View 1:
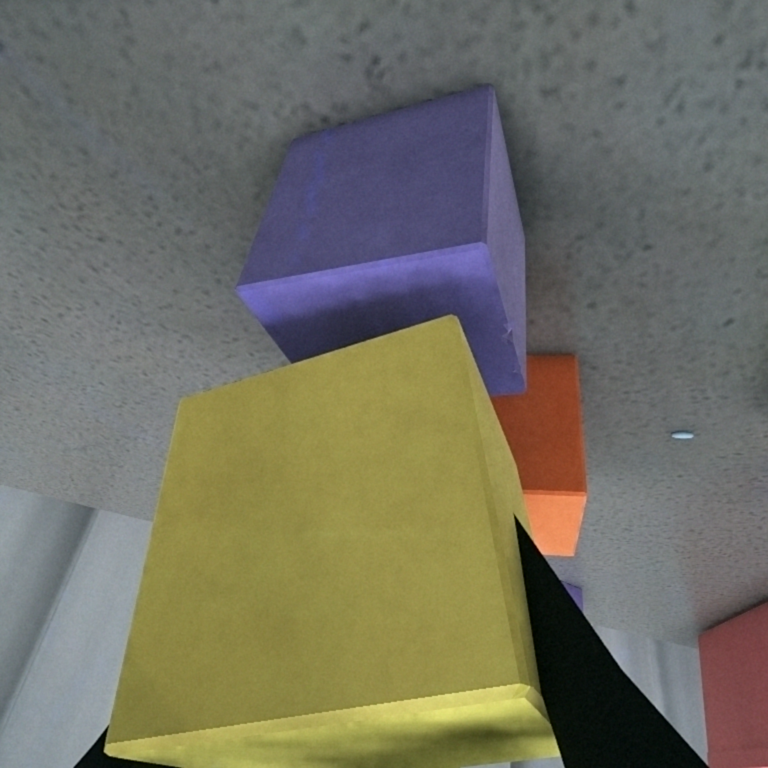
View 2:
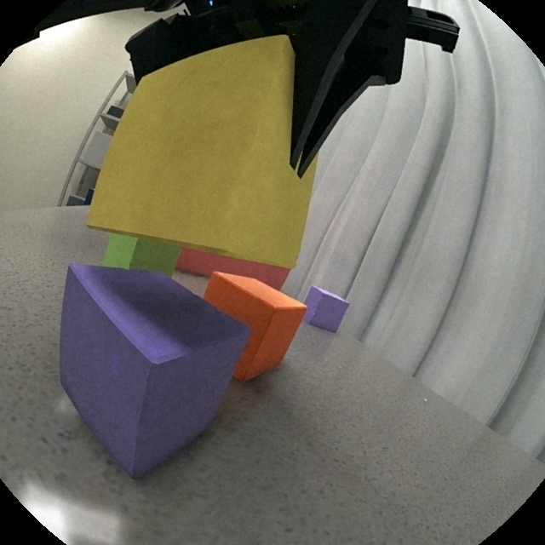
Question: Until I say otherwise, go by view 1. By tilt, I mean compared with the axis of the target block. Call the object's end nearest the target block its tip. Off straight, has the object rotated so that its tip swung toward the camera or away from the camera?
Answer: Away from the camera
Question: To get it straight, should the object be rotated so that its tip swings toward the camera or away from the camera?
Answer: Toward the camera
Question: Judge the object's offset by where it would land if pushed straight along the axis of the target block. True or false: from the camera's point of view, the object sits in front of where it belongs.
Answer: False
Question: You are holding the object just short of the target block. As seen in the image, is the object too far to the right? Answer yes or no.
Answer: No
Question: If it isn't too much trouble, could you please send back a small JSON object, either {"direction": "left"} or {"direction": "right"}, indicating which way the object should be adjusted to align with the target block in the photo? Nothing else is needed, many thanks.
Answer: {"direction": "right"}
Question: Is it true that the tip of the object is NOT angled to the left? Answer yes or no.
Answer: no
